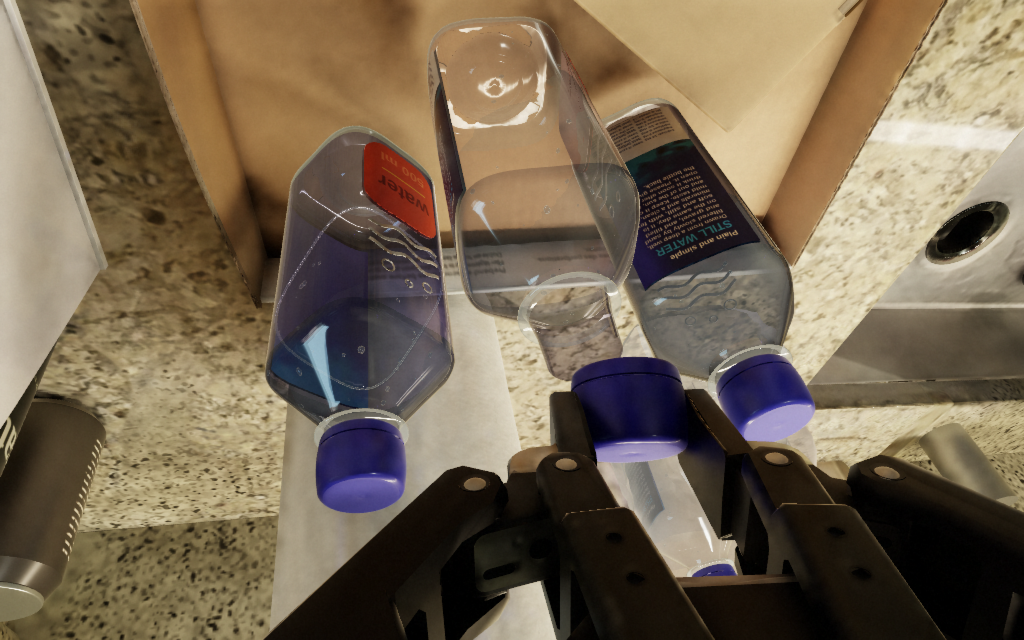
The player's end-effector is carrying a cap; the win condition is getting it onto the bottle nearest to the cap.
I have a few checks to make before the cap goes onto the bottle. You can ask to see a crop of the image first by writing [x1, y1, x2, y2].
[430, 220, 720, 510]
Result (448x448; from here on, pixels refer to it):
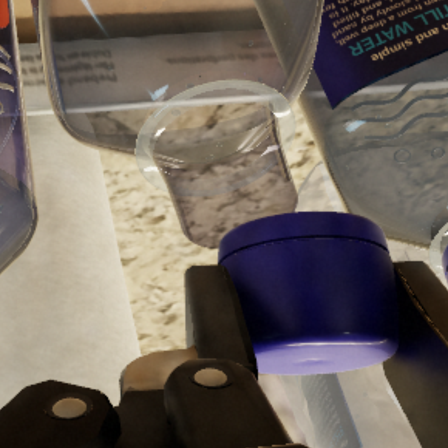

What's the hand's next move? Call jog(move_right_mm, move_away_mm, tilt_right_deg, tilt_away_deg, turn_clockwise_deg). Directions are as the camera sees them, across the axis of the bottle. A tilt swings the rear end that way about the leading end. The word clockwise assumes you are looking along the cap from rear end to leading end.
jog(-8.9, 3.2, 14, -15, 0)
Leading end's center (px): (300, 237)
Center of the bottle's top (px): (239, 212)
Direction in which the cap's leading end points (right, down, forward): [-0.02, -0.92, 0.40]
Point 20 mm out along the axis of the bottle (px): (268, 300)
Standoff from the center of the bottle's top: 12 mm
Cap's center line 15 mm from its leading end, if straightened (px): (326, 308)
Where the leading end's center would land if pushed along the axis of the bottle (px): (280, 187)
